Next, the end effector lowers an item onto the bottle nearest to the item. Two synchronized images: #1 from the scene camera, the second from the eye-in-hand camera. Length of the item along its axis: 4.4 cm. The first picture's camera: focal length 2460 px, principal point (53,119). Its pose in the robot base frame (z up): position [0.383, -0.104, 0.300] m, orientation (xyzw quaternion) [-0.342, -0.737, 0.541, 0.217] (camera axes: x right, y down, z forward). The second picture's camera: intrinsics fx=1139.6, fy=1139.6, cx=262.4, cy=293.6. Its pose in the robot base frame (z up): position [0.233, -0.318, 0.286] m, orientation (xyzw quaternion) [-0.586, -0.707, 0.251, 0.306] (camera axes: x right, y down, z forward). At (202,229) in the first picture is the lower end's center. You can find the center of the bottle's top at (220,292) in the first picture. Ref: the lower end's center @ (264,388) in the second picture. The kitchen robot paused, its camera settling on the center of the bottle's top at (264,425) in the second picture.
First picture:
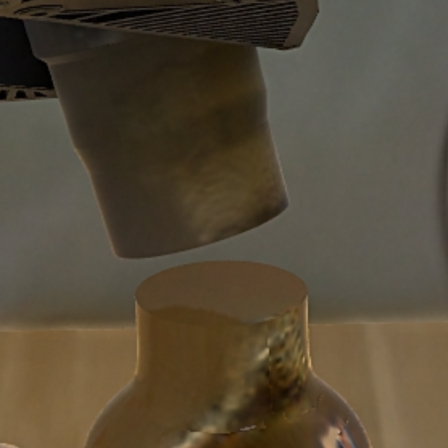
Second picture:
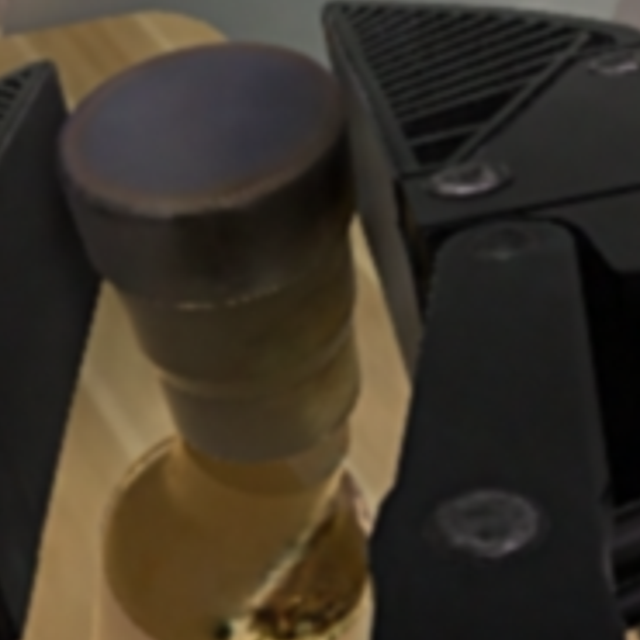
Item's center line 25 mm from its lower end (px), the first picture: (152,63)
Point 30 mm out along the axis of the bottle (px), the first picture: (214,96)
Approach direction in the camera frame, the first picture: [0.05, 0.95, 0.32]
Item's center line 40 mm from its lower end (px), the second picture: (202,152)
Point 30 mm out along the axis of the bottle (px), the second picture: (298,273)
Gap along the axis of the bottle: 10 mm
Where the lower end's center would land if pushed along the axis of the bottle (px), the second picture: (254,435)
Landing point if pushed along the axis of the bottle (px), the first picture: (204,295)
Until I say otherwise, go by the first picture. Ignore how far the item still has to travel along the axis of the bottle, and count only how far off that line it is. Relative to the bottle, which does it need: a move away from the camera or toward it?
away
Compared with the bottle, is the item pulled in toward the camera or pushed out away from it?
Pulled in
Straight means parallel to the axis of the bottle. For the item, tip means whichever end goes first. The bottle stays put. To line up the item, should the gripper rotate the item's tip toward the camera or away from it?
Rotate the tip 11° away from the camera.
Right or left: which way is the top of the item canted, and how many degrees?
Left, 15 degrees
